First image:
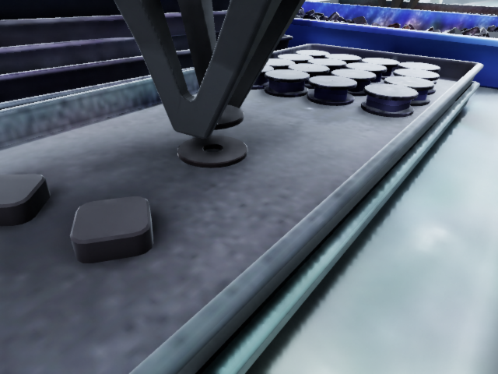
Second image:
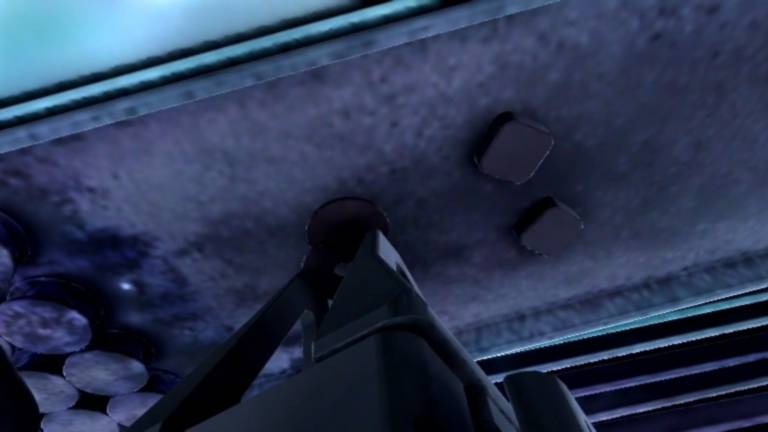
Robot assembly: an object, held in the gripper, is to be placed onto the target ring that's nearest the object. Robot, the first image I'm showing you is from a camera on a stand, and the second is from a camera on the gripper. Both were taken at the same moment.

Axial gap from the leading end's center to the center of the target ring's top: 11.2 mm
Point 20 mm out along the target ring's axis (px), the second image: [353, 274]
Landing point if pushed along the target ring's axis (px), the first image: [209, 143]

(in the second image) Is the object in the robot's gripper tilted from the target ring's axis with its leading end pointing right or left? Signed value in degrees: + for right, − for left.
0.4
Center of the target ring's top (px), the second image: [348, 234]

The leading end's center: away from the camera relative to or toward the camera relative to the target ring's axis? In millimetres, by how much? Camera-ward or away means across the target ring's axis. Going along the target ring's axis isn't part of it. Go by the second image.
4.9 mm away
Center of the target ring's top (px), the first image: [212, 147]
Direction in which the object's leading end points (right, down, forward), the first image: [-0.03, 0.87, 0.49]
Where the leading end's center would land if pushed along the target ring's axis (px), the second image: [343, 245]

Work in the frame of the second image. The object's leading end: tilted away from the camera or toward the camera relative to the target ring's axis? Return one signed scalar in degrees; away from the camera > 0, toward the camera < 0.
0.2
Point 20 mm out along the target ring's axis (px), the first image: [211, 100]
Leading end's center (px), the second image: [345, 267]
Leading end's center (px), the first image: [208, 118]
